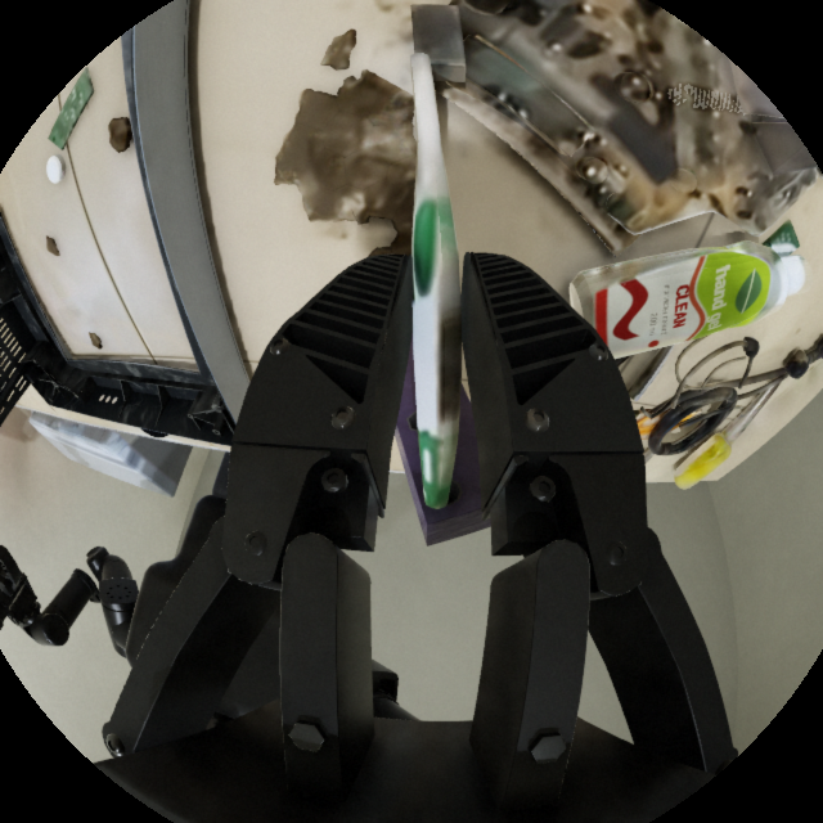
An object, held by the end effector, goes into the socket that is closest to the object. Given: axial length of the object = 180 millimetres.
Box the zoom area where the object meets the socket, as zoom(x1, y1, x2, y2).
zoom(390, 440, 520, 570)
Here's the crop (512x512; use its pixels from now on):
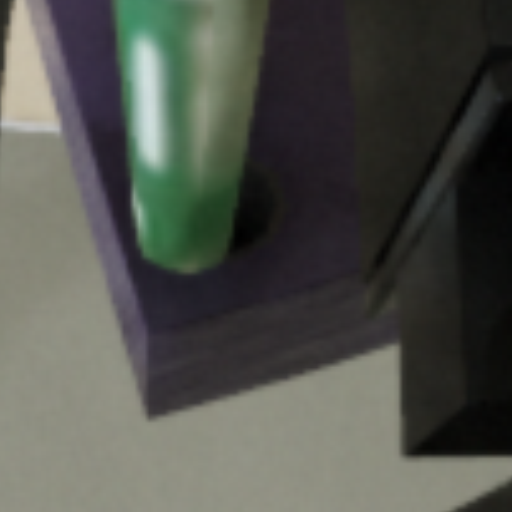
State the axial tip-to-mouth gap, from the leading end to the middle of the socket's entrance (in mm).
2.5 mm
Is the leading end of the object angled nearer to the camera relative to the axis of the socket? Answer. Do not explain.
Yes
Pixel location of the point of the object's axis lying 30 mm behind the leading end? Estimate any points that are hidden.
x=188, y=6
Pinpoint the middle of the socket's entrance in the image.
x=216, y=204
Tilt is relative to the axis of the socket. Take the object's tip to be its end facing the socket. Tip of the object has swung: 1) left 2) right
2
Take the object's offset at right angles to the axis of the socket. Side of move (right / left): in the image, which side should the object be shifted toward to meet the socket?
Right
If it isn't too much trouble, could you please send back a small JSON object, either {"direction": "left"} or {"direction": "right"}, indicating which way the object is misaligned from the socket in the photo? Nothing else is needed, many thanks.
{"direction": "left"}
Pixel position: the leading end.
x=183, y=248
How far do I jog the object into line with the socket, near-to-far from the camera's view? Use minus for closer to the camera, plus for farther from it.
+6.2 mm
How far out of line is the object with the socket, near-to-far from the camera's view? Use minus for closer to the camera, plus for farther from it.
-6.2 mm
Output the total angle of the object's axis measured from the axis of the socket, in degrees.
24°
